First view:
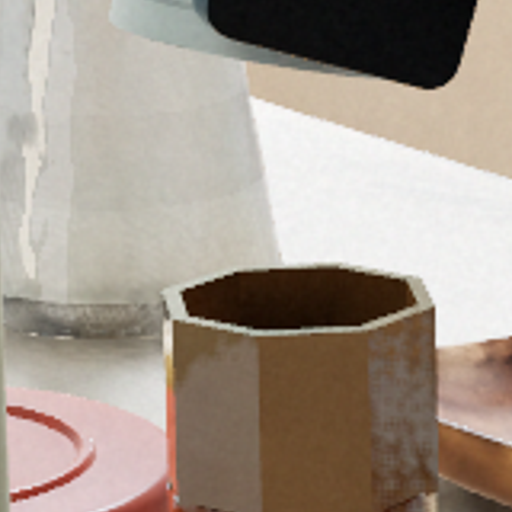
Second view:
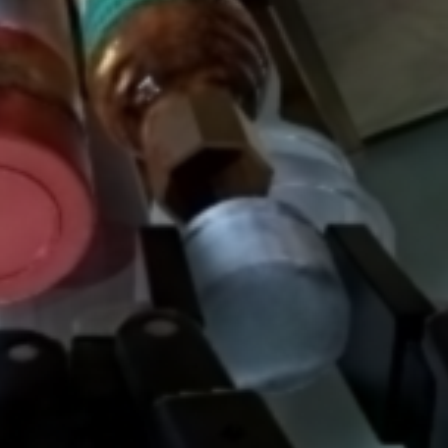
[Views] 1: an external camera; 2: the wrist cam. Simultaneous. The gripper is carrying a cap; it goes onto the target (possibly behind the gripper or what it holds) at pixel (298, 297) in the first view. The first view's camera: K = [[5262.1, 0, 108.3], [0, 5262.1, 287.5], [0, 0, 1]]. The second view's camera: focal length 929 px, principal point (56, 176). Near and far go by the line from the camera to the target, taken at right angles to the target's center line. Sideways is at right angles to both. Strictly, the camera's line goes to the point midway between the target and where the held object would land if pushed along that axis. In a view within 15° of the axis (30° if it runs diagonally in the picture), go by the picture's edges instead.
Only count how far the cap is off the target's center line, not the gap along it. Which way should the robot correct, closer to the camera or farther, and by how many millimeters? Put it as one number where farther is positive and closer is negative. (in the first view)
+1.8 mm
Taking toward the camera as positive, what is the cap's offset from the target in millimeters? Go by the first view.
1.8 mm
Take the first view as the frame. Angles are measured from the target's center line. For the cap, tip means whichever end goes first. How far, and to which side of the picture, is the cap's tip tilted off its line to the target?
10° to the left
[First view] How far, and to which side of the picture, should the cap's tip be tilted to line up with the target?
10° to the right
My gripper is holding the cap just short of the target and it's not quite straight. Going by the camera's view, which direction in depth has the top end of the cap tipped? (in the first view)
Away from the camera
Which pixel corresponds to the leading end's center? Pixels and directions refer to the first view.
(281, 49)
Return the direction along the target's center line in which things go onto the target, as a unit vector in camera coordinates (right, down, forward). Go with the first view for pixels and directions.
[0.03, 0.96, 0.26]
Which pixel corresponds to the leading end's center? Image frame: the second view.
(247, 268)
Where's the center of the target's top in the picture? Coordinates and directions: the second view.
(214, 188)
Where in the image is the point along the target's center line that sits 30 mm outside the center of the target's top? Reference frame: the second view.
(249, 292)
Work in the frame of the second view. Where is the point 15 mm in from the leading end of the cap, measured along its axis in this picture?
(262, 314)
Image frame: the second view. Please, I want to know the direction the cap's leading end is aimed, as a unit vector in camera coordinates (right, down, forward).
[0.01, -0.43, 0.90]
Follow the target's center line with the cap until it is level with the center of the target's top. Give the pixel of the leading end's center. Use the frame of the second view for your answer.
(221, 192)
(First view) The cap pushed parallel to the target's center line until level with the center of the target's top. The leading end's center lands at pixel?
(287, 303)
